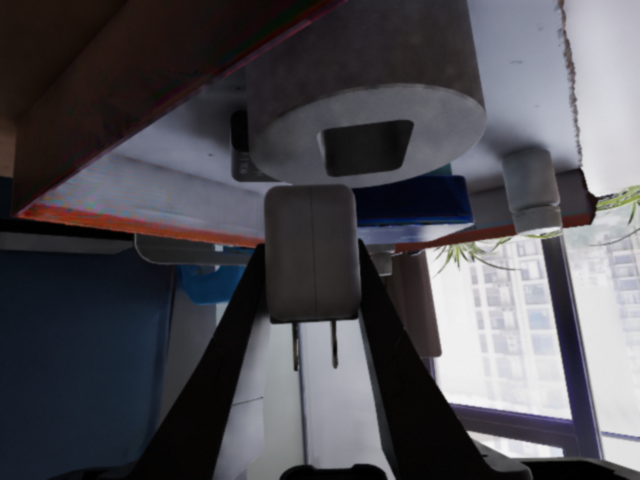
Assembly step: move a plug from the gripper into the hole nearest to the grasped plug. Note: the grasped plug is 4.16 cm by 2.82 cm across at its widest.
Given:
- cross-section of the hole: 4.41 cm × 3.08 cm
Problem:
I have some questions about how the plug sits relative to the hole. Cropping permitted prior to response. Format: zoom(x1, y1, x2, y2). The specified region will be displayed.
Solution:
zoom(160, 60, 520, 420)
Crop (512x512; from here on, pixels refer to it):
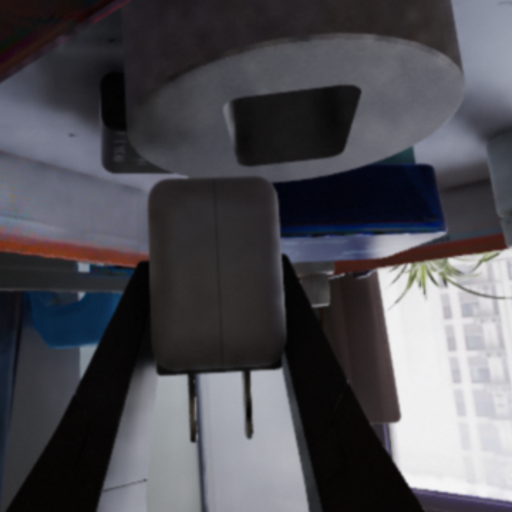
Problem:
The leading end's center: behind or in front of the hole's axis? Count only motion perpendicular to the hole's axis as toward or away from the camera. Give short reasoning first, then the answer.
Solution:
Leading end at [209, 193], hole at [290, 132]
Gap along the axis ≈ 14.8 mm
Pushed straight in, it lands at [205, 137]
Its miss has a component of 3.9 px toward the viewer
Scale that way ≈ 1.58 px/mm
Offset = 3.9 / 1.58 = 2.5 mm
So: in front
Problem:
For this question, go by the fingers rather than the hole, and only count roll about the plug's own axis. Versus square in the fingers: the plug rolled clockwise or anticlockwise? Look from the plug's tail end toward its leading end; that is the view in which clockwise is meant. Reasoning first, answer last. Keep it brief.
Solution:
Across its leading end, its midline runs from [157, 194] to [260, 191]
Square in the fingers, that would run from [158, 196] to [261, 189]
So it's rolled about 7° clockwise
So: clockwise
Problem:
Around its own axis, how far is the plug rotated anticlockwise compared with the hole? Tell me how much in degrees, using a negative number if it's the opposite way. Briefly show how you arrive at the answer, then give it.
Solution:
Across its leading end, its midline runs from [157, 194] to [260, 191]
Matched to the hole, that would run from [159, 197] to [261, 189]
So it's rolled about 10° clockwise
So: -10
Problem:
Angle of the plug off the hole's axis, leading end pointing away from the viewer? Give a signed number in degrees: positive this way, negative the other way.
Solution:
-3
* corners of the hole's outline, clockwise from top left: [220, 100], [364, 82], [342, 156], [238, 167]
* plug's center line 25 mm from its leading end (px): [214, 293]
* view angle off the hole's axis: 67°
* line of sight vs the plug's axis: 76°
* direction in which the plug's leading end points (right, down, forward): [-0.05, -0.99, 0.12]
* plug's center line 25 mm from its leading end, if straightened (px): [217, 293]
